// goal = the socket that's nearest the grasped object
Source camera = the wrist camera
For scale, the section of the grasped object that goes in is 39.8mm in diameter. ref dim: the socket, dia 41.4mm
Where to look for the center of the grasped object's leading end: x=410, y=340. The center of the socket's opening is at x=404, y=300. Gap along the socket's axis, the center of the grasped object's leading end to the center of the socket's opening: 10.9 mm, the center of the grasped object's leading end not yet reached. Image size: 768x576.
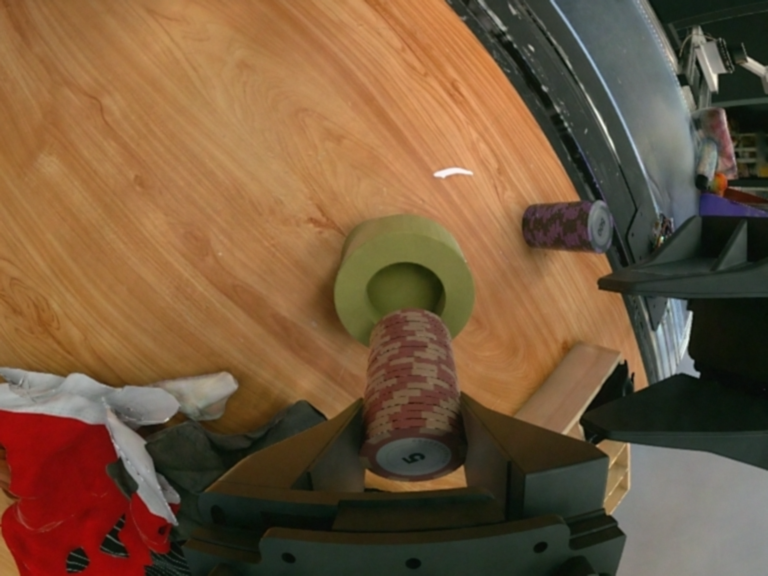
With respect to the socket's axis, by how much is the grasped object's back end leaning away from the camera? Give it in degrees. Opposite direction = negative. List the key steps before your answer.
If it were straight, the grasped object would be seen about 35° from end-on
It's seen about 40° from end-on
Its back end leans 40 - 35 = 5° further from the camera, so its leading end points nearer to the camera
Answer: 5
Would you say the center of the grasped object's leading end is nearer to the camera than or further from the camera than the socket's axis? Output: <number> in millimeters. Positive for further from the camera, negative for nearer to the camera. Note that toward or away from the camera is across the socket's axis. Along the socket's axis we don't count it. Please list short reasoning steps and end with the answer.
Leading end at x=410, y=340, socket at x=404, y=300
Gap along the axis ≈ 10.9 mm
Pushed straight in, it lands at x=410, y=328
Its miss has a component of 28.5 px further from the camera
Scale that way ≈ 1.7 px/mm
Offset = 28.5 / 1.7 = 16.8 mm
Answer: 16.8
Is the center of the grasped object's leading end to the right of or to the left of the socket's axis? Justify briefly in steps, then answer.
Leading end at x=410, y=340, socket at x=404, y=300
Gap along the axis ≈ 10.9 mm
Pushed straight in, it lands at x=410, y=328
Its miss has a component of 4.1 px to the right
Scale that way ≈ 1.97 px/mm
Offset = 4.1 / 1.97 = 2.1 mm
Answer: right
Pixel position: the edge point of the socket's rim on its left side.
x=363, y=302
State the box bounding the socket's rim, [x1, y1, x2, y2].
[363, 261, 446, 335]
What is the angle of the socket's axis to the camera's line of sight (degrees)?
28
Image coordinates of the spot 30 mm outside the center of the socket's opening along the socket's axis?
x=405, y=334
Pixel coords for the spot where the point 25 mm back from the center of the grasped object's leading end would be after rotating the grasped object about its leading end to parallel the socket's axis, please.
x=411, y=373
